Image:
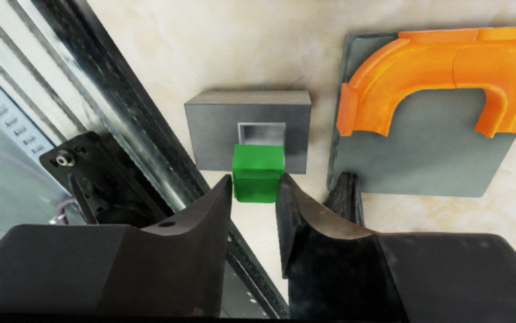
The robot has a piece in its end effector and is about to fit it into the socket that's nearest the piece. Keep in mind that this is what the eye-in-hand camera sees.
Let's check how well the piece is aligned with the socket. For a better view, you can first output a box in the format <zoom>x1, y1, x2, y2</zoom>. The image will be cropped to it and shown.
<zoom>210, 110, 330, 230</zoom>
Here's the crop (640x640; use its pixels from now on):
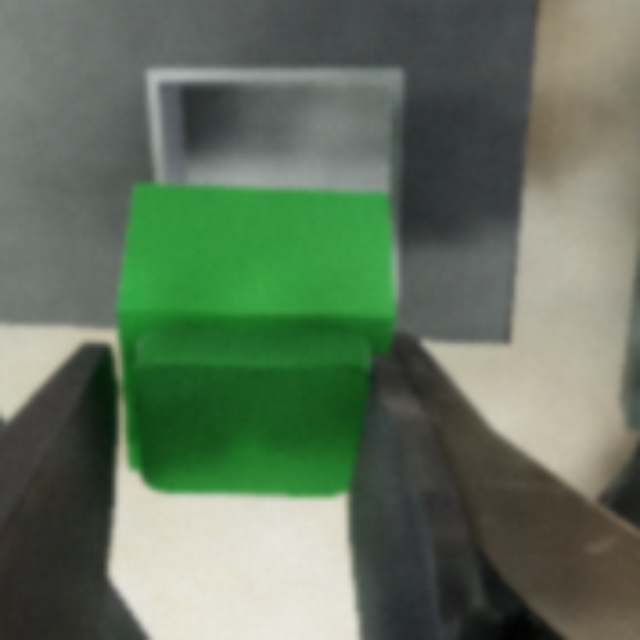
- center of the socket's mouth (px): [276, 193]
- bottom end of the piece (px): [255, 273]
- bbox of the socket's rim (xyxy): [157, 77, 392, 300]
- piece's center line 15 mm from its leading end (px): [254, 369]
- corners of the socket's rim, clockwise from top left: [157, 77], [392, 81], [387, 300], [173, 292]
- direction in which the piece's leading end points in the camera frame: [0.01, -0.75, 0.66]
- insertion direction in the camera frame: [0.13, -0.49, 0.86]
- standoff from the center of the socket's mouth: 17.3 mm
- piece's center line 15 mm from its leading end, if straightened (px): [239, 337]
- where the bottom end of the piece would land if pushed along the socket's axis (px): [271, 211]

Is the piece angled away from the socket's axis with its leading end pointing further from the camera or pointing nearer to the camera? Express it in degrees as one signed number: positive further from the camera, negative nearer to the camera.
-17

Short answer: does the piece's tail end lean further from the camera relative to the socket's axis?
yes

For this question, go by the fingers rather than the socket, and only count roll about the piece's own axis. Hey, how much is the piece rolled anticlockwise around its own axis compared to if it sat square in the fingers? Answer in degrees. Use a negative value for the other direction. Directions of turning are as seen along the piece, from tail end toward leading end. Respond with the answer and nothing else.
-3

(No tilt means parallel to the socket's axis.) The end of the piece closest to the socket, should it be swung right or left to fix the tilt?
It should be swung right.

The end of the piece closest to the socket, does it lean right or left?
It leans left.

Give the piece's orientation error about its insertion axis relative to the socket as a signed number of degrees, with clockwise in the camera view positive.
6°

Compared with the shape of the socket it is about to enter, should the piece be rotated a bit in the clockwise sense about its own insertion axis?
No

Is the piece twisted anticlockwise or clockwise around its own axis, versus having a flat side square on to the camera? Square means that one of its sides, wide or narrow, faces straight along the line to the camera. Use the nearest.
clockwise
